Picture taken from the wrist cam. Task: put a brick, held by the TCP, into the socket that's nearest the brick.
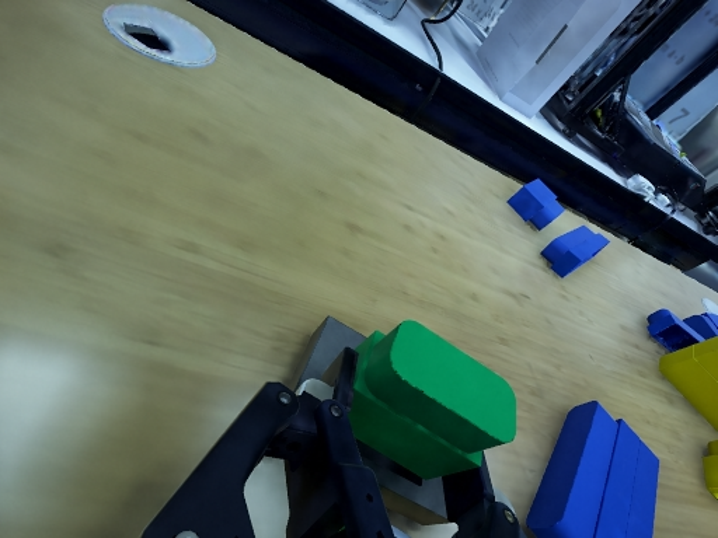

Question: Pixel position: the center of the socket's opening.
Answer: (375, 426)
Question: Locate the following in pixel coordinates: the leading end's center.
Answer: (382, 418)
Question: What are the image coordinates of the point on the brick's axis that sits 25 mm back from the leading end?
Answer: (409, 403)
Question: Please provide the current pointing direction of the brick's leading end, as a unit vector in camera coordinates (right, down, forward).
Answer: [-0.46, 0.55, 0.69]
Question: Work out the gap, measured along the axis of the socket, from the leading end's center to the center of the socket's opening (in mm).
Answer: 10.2
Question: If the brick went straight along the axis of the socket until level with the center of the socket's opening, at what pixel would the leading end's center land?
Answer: (372, 423)
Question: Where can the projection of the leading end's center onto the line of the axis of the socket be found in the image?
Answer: (385, 421)
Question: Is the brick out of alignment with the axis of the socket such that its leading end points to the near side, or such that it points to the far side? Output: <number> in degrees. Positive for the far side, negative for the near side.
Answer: -0.3
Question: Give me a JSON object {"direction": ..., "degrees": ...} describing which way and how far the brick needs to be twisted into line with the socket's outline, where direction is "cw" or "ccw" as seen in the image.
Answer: {"direction": "ccw", "degrees": 2.9}
